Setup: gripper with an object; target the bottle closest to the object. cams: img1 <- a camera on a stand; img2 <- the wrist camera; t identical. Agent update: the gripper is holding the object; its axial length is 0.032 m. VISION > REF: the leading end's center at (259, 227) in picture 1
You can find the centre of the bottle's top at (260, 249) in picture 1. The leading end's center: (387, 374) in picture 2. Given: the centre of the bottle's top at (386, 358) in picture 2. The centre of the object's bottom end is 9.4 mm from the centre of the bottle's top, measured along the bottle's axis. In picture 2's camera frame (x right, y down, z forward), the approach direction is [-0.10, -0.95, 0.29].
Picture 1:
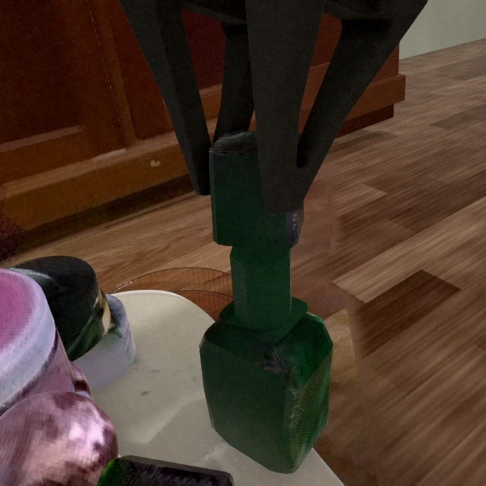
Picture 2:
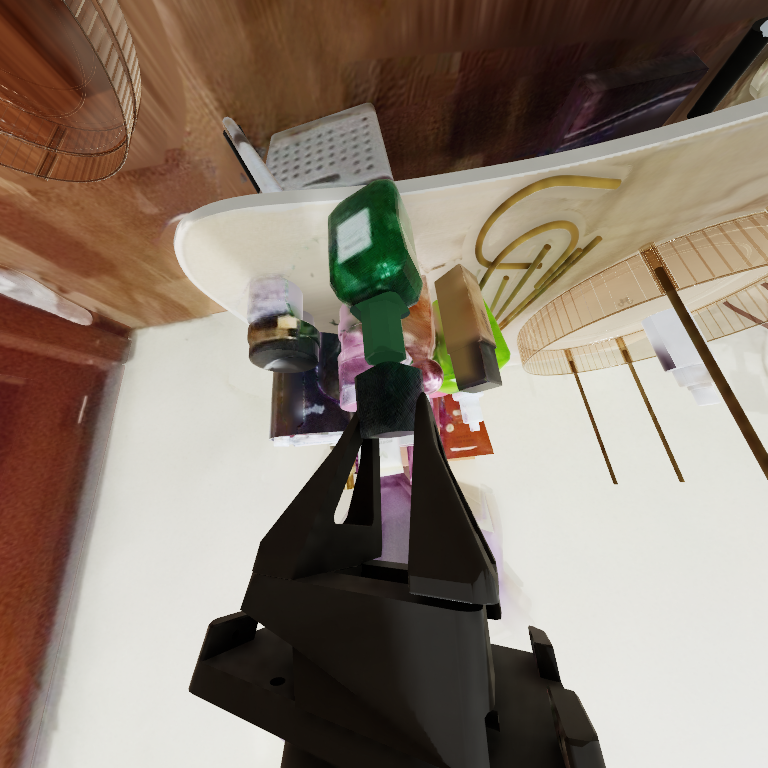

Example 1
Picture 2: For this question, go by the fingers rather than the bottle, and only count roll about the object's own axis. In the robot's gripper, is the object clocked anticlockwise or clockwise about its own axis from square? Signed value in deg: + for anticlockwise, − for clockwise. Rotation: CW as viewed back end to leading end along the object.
27
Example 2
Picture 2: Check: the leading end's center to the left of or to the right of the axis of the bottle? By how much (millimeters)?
0.0 mm
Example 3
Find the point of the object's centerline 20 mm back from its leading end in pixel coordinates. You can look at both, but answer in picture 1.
(257, 176)
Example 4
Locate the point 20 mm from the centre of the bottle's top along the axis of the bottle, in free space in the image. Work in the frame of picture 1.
(258, 201)
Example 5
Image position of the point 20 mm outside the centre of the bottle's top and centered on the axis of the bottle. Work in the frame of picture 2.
(390, 393)
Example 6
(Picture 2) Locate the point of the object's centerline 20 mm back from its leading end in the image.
(391, 411)
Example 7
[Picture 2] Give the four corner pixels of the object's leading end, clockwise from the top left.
(350, 379), (386, 359), (426, 370), (389, 386)
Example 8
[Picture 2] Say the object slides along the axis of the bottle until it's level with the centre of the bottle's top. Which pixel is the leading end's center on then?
(386, 358)
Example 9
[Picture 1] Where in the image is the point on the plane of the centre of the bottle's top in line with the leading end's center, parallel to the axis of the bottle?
(260, 249)
